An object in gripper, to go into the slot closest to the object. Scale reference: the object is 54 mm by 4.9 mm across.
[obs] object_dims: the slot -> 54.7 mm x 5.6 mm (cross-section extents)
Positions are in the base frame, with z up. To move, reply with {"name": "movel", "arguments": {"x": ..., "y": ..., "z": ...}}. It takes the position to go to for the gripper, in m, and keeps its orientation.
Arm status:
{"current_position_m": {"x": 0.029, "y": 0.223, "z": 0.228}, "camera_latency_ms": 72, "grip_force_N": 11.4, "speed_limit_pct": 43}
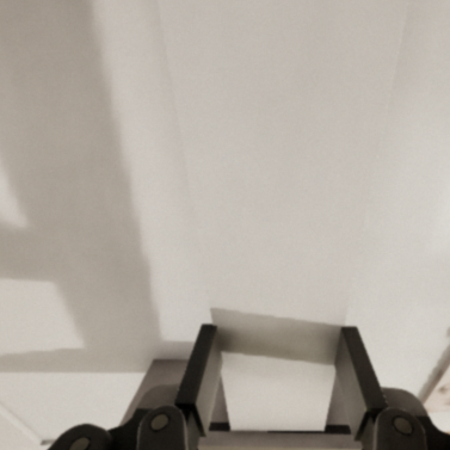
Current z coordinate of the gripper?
0.228

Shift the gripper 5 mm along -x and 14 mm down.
{"name": "movel", "arguments": {"x": 0.024, "y": 0.223, "z": 0.214}}
